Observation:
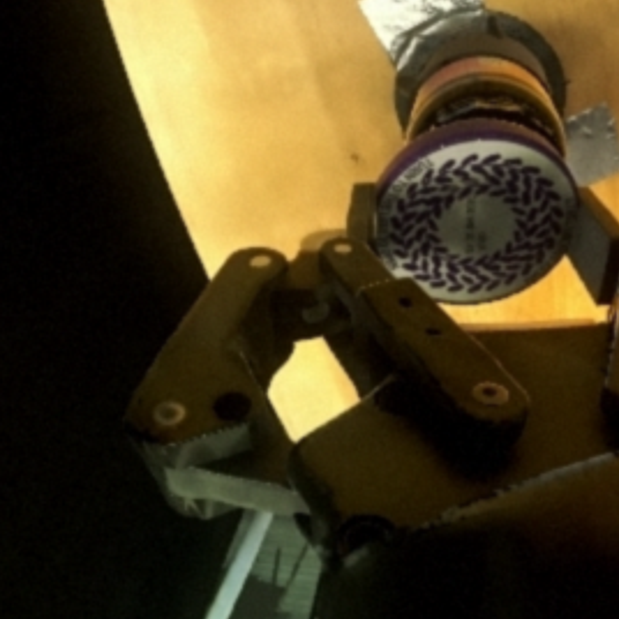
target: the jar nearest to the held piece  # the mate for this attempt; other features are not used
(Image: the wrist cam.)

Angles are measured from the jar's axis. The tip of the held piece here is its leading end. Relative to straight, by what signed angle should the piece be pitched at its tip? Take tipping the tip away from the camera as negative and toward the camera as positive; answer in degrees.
-10°
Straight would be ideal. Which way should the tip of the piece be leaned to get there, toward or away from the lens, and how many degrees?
Away from the lens, 10°
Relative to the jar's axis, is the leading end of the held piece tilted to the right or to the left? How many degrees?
7° left
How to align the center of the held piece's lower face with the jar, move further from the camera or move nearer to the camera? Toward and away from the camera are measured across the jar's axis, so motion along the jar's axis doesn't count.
further
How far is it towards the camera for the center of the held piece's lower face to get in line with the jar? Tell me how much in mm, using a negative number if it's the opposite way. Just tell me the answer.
-5
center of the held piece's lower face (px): (473, 211)
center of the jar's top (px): (488, 183)
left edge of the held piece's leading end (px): (371, 224)
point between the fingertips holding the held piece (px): (469, 207)
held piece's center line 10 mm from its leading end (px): (477, 230)
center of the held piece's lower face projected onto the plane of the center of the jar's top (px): (472, 173)
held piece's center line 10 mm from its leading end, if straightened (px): (473, 226)
